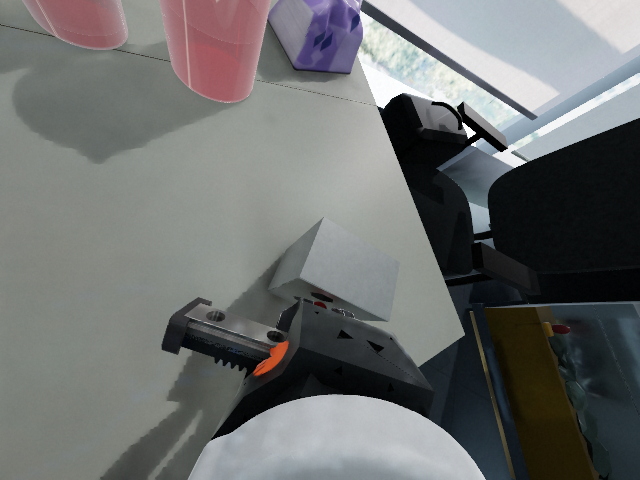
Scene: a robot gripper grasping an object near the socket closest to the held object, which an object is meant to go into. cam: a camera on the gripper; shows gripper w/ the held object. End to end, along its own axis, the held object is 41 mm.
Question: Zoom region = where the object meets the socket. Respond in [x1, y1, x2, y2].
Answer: [270, 240, 370, 340]
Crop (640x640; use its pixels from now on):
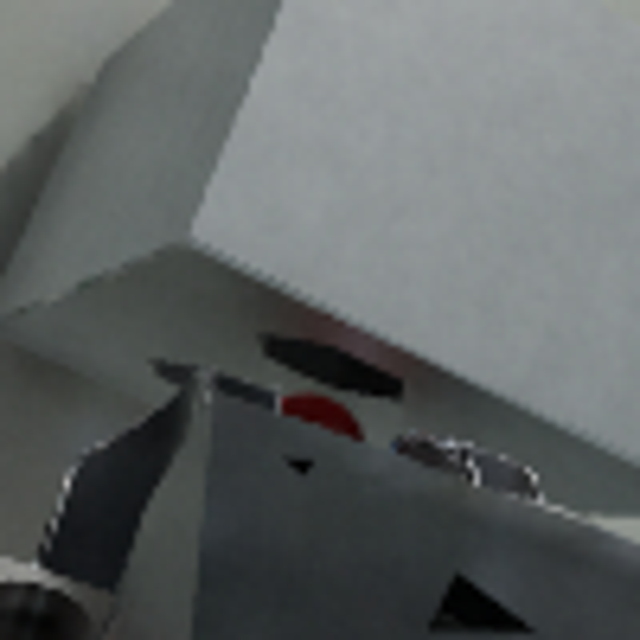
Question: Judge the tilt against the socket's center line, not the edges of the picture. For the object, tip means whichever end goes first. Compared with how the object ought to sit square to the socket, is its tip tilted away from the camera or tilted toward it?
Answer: Away from the camera
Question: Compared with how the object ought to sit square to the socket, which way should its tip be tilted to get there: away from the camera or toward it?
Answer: Toward it
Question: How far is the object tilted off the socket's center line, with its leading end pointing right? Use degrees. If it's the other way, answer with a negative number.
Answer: -3
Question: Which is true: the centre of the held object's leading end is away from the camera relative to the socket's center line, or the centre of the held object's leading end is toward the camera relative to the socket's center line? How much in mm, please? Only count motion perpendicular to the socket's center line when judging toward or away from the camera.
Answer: Hard to tell from this view: somewhere between 8 mm toward and 6 mm away. A closer look or another angle would help.
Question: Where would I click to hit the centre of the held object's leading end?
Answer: (322, 397)
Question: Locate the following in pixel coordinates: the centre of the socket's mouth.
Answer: (330, 367)
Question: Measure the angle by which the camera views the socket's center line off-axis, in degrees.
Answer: 77 deg
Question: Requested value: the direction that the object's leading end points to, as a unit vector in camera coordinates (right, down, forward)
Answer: [0.27, -0.81, 0.53]
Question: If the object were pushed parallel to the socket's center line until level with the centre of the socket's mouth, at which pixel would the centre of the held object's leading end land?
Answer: (330, 374)
